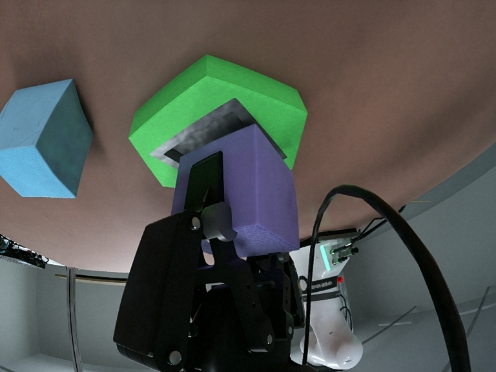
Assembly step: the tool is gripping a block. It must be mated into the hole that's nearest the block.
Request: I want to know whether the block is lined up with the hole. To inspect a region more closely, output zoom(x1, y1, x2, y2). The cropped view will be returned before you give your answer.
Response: zoom(80, 30, 350, 300)
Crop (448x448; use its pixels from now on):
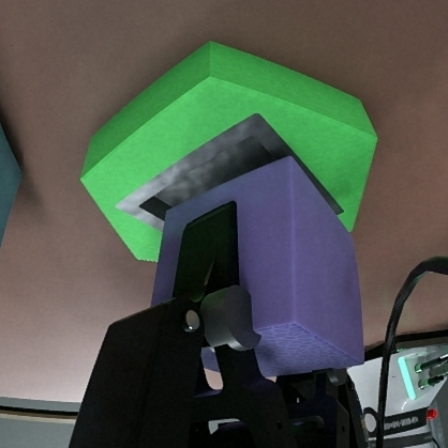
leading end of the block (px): (263, 223)
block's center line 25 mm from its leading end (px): (262, 274)
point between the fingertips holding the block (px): (258, 247)
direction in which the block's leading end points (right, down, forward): [0.00, -0.87, 0.50]
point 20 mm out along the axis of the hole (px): (238, 244)
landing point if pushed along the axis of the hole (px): (260, 199)
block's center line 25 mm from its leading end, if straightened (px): (271, 275)
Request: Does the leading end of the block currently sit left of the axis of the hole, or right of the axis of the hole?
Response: right
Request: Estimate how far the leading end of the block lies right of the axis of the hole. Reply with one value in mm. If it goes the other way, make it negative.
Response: 12.0
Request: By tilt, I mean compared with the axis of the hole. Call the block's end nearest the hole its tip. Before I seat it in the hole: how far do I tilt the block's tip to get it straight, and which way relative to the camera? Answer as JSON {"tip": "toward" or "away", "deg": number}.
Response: {"tip": "toward", "deg": 2}
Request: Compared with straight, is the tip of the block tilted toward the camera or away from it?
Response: The tip is tilted 2° away from the camera.
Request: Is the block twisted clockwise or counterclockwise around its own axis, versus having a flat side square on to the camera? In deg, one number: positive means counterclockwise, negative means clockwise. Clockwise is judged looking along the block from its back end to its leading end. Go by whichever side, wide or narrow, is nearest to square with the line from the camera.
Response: 33
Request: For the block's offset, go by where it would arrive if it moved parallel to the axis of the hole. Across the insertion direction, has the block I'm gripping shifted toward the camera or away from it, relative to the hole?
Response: It has shifted toward the camera.
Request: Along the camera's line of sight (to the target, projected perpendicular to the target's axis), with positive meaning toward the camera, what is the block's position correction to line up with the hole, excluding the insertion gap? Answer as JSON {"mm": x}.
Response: {"mm": -3.7}
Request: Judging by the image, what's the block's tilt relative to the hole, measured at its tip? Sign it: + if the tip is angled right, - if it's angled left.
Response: 8°
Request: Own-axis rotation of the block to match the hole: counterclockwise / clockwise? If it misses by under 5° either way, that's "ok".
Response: ok
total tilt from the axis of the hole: 8°
